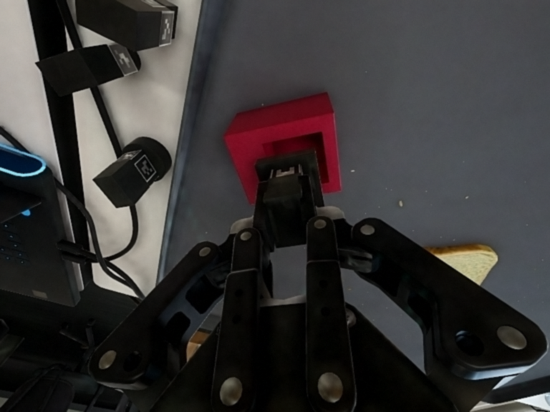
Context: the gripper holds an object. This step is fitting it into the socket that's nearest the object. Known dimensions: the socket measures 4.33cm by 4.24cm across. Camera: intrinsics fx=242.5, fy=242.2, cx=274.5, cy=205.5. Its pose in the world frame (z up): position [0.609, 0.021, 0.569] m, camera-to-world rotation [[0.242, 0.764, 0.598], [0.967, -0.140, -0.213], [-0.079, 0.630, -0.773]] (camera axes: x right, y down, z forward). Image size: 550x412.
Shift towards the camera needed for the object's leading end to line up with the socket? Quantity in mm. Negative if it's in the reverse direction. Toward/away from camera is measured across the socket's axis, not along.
9

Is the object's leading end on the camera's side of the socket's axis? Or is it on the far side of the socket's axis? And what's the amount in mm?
Far side, 9 mm

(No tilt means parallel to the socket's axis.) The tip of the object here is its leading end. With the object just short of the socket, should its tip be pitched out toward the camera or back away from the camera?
Out toward the camera

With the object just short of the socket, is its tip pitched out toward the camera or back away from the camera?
Back away from the camera

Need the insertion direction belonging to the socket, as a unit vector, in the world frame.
[0.00, 0.00, -1.00]

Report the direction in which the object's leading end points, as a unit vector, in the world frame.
[0.17, -0.04, -0.98]

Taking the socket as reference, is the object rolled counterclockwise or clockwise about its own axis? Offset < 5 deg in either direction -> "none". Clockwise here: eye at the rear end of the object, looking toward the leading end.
none

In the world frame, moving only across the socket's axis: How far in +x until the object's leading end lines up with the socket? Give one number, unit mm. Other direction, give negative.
-8
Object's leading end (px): [291, 179]
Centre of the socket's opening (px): [297, 164]
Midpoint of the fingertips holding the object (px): [286, 191]
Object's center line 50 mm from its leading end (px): [289, 213]
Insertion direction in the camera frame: [0.08, -0.63, 0.77]
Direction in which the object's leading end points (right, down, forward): [0.08, -0.49, 0.87]
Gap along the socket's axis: 7 mm
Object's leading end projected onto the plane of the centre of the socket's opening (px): [291, 174]
